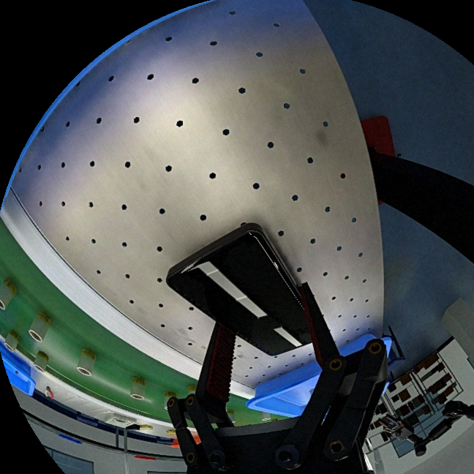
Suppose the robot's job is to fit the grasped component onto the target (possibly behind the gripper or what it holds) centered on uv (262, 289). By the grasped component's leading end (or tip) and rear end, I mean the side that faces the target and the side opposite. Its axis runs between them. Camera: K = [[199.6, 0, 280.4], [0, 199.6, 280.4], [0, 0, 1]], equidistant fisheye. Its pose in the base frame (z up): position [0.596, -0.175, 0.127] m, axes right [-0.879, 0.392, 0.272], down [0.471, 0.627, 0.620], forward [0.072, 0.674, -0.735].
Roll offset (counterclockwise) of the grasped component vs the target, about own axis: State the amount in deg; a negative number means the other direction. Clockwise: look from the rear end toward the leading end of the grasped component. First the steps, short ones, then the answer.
Across its leading end, its midline runs from [232, 323] to [302, 294]
Matched to the target, that would run from [231, 323] to [303, 294]
So it's rolled about 1° counterclockwise
So: 1

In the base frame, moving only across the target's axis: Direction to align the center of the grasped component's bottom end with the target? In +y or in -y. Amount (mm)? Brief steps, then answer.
Move right ≈ 2.7 mm, along [-0.96, 0.26, 0.00]
Move away from the camera ≈ -12.6 mm, along [0.26, 0.96, 0.00]
y: 2.7 × 0.26 + -12.6 × 0.96 = -11.4 mm
So: 11.4 mm -y

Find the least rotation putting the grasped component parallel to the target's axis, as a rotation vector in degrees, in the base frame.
[5, -7, 0]

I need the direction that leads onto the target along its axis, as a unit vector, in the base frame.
[0.00, 0.00, -1.00]

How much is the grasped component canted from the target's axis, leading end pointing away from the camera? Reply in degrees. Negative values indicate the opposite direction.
-7

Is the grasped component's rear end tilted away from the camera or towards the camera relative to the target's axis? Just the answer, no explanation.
Away

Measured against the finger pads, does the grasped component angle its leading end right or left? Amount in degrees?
0 deg

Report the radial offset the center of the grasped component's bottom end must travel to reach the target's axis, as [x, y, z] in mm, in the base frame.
[-5.9, -11.4, 0.0]

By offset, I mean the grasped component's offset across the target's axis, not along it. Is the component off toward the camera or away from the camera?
away from the camera

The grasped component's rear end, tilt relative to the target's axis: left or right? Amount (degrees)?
6 deg left

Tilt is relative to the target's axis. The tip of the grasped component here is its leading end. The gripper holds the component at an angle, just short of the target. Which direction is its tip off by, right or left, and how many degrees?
Right, 6 degrees
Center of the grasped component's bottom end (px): [265, 310]
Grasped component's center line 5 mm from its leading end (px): [266, 314]
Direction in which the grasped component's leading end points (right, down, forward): [-0.19, -0.72, 0.66]
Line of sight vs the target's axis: 43 deg
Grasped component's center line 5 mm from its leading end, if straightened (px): [266, 314]
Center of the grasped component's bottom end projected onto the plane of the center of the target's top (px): [262, 299]
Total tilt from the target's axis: 9 deg
